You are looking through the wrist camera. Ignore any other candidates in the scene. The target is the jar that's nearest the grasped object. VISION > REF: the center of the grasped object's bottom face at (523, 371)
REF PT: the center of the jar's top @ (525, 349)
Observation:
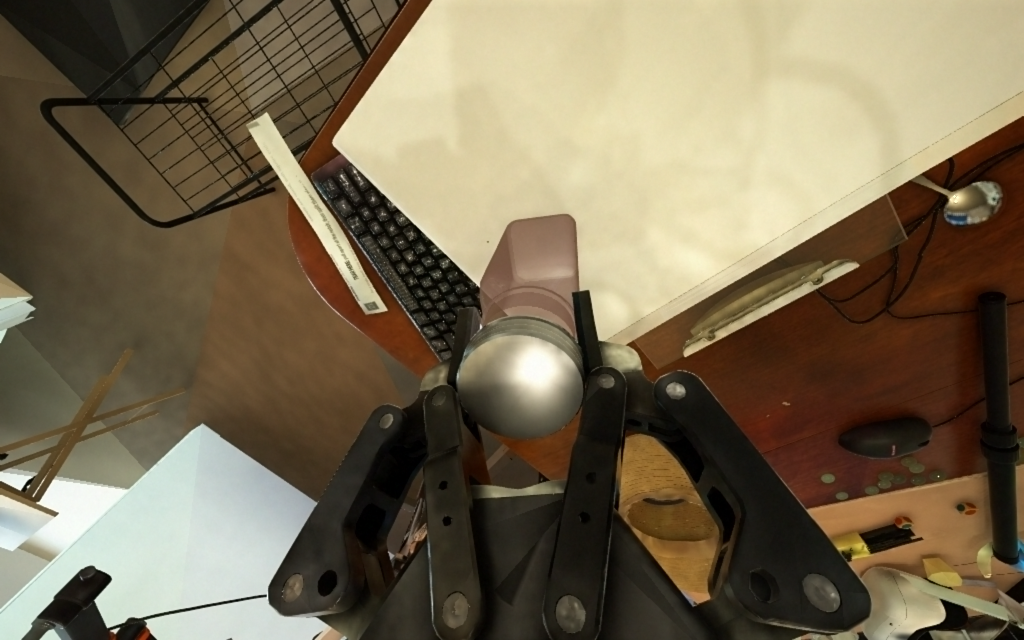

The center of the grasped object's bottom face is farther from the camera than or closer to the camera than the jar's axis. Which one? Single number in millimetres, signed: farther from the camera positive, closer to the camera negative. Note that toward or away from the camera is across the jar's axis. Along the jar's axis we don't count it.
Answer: 1.7
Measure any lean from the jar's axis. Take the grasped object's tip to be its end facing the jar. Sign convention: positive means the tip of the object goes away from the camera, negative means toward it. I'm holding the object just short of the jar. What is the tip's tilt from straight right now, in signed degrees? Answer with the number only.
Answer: 7
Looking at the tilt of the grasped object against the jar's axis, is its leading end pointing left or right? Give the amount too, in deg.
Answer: 1° right
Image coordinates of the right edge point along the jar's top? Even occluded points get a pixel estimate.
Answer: (575, 354)
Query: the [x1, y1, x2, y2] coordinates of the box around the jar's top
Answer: [477, 306, 574, 385]
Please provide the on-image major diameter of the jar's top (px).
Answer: 98
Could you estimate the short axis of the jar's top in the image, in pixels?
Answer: 79
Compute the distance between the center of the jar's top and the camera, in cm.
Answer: 13.4 cm
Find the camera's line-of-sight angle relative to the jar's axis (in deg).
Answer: 37
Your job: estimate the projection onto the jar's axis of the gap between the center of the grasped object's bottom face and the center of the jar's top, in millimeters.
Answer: 10.6
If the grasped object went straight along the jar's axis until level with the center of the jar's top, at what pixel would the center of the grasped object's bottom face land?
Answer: (525, 352)
